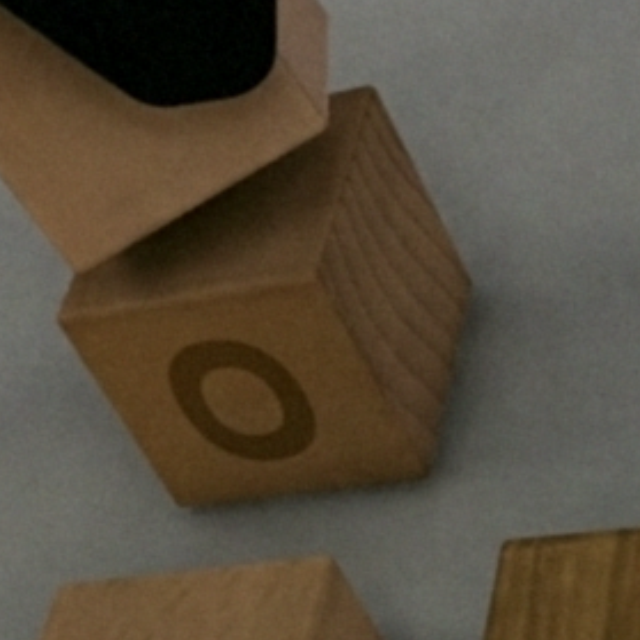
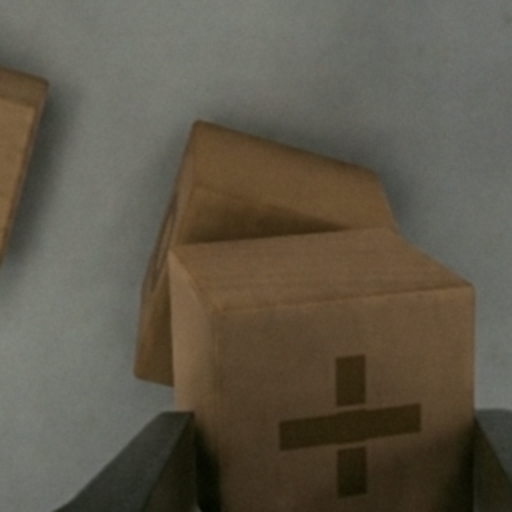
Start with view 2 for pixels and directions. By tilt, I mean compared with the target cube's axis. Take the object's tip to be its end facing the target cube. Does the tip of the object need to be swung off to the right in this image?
Yes.

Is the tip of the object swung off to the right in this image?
No.

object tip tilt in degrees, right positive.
-12.0

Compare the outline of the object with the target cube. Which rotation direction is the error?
Counterclockwise

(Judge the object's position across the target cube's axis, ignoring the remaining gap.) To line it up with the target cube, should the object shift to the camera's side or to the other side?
the camera's side

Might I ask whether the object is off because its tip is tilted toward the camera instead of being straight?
No

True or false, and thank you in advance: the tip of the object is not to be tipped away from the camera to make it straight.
True

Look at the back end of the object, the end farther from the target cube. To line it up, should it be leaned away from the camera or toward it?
Away

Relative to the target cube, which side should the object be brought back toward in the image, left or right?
Left
